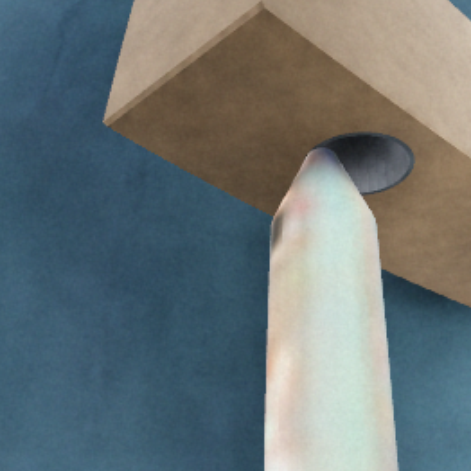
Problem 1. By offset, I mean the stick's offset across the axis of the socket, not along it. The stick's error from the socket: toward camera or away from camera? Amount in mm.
Toward camera, 5.8 mm.
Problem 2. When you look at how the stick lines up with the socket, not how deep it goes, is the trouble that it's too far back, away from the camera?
No
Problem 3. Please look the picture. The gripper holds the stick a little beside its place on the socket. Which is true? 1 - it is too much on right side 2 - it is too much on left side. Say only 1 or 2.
2
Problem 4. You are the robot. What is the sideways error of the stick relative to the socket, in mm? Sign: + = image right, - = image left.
-4.7 mm
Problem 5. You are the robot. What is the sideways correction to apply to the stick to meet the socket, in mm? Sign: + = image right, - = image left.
+4.7 mm
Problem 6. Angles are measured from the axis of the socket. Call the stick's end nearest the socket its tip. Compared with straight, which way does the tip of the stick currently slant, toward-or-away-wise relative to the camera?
Away from the camera
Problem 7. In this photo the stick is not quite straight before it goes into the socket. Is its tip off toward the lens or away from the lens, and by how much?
Away from the lens, 5.8°
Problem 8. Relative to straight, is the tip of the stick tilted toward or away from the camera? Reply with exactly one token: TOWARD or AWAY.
AWAY
